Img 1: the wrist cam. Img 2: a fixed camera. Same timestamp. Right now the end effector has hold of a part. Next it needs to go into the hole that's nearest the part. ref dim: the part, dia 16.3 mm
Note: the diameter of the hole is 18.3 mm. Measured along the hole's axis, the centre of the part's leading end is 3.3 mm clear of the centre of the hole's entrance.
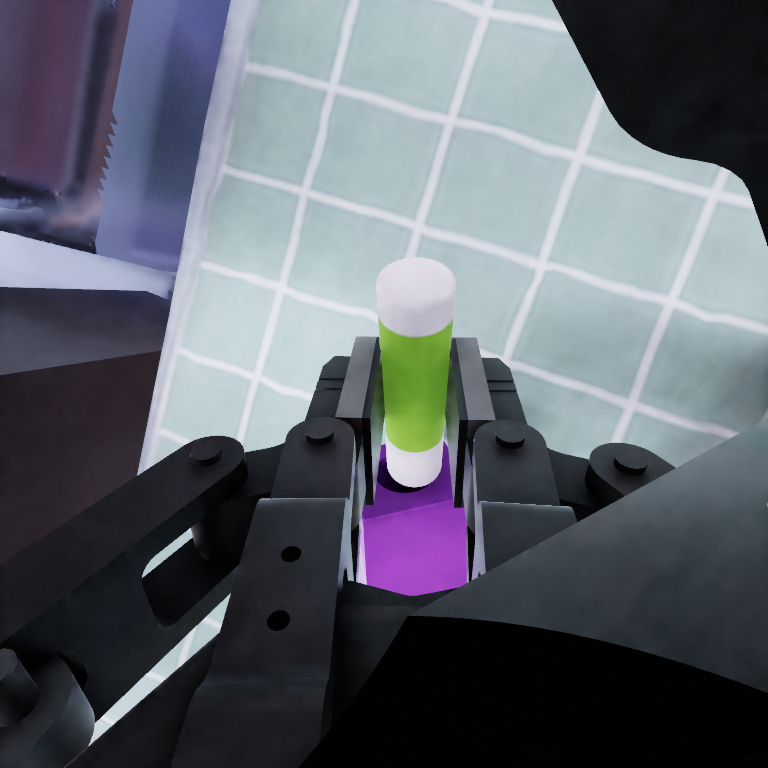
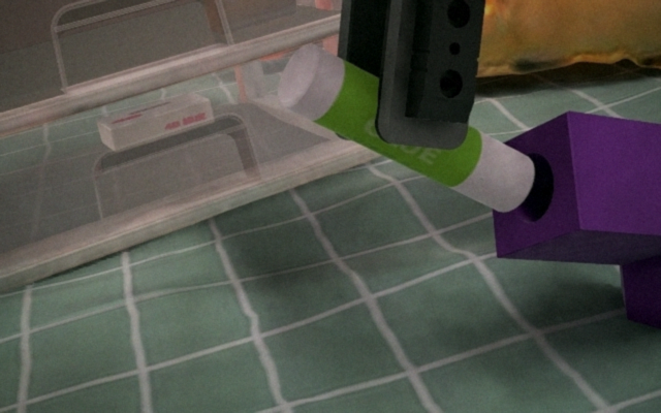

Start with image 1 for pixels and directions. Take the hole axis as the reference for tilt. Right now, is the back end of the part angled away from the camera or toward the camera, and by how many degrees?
Toward the camera, 17.1 degrees

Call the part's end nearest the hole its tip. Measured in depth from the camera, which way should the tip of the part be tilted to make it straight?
Toward the camera
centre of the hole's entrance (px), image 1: (404, 471)
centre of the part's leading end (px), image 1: (414, 464)
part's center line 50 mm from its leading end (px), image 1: (415, 347)
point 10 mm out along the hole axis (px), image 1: (404, 446)
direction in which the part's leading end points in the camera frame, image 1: [0.04, 0.65, 0.75]
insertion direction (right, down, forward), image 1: [0.02, 0.85, 0.53]
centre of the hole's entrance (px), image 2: (530, 187)
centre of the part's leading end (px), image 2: (514, 184)
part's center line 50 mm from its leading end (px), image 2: (362, 108)
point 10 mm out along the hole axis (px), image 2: (500, 184)
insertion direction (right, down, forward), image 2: [0.88, 0.07, 0.47]
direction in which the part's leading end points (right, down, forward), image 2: [0.81, 0.36, 0.46]
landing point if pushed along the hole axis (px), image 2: (524, 185)
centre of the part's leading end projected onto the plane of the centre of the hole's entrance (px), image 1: (414, 472)
